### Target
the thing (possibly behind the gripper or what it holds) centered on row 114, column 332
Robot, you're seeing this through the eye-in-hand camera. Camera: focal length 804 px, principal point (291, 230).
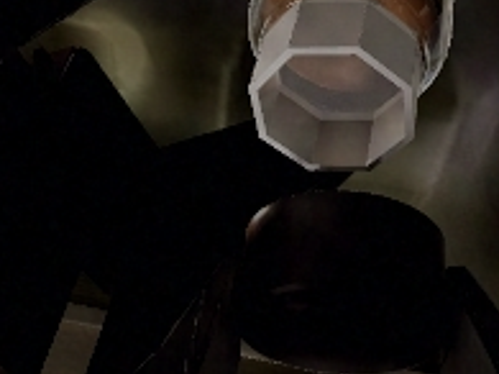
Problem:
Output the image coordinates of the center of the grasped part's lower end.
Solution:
(345, 244)

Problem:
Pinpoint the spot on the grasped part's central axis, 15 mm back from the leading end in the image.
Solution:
(339, 318)

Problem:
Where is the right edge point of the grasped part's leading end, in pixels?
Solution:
(444, 254)

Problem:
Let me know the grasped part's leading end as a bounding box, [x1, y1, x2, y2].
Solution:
[246, 188, 446, 289]

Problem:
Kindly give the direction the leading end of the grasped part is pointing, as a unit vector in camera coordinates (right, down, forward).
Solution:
[0.10, -0.86, 0.51]

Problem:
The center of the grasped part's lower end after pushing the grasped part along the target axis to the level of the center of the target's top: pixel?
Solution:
(354, 182)

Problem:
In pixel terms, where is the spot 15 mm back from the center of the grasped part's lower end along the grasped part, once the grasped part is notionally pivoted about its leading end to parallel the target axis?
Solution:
(334, 310)

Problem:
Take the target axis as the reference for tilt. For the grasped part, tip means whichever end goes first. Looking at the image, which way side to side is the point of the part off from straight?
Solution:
Left

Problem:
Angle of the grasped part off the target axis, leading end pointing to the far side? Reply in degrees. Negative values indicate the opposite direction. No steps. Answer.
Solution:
-9

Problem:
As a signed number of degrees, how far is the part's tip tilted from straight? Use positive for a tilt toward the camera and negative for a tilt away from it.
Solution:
+9°

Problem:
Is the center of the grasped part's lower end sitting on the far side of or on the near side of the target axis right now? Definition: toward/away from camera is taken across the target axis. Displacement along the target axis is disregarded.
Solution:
Far side

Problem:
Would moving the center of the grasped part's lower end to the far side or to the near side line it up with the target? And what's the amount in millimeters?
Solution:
Near side, 16.6 mm

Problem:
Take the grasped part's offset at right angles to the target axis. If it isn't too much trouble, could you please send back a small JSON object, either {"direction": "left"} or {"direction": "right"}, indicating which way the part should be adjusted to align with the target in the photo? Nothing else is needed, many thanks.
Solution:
{"direction": "left"}

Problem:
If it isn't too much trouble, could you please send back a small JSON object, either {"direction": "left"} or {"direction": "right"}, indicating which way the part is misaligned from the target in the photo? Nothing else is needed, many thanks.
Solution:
{"direction": "right"}

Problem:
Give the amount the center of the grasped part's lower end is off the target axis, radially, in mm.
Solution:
17.8 mm

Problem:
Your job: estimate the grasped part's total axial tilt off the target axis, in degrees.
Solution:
10°
